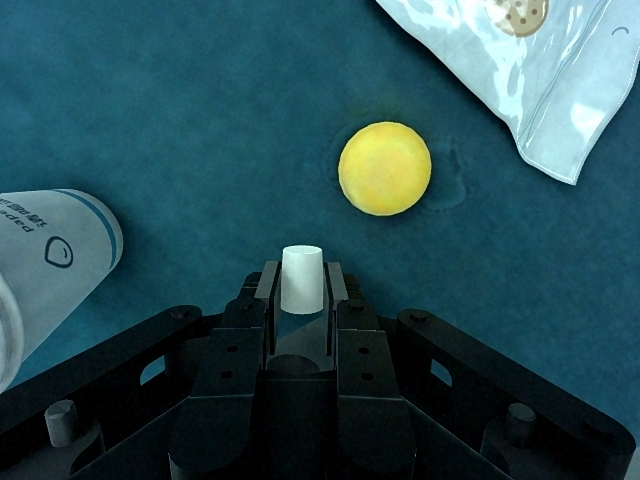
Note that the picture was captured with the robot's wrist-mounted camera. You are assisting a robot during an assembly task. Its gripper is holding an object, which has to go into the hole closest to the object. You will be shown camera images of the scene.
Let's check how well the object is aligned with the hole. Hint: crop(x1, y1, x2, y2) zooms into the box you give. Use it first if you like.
crop(160, 200, 420, 460)
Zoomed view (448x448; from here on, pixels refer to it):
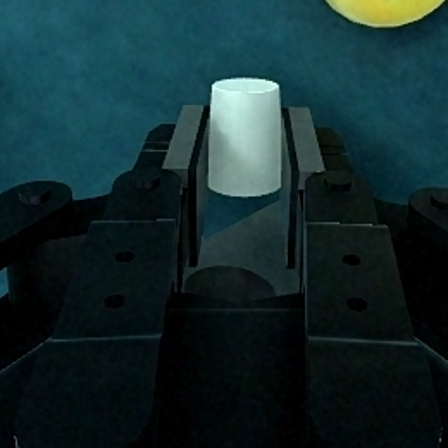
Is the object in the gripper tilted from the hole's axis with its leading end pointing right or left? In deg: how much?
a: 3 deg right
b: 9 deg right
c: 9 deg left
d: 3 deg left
b
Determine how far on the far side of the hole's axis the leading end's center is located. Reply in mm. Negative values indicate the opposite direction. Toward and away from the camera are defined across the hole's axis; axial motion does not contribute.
15.3
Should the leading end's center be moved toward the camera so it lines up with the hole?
Yes
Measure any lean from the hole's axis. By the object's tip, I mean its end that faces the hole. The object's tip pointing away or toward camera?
toward
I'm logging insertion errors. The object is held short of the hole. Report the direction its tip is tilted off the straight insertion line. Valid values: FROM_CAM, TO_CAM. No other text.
TO_CAM
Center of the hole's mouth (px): [230, 294]
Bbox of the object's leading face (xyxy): [206, 168, 283, 197]
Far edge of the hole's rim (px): [235, 266]
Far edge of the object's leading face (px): [247, 168]
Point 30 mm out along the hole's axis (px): [250, 178]
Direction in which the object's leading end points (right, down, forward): [-0.02, 0.98, 0.19]
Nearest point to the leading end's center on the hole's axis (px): [244, 214]
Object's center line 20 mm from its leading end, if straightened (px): [257, 106]
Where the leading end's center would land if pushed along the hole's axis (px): [231, 256]
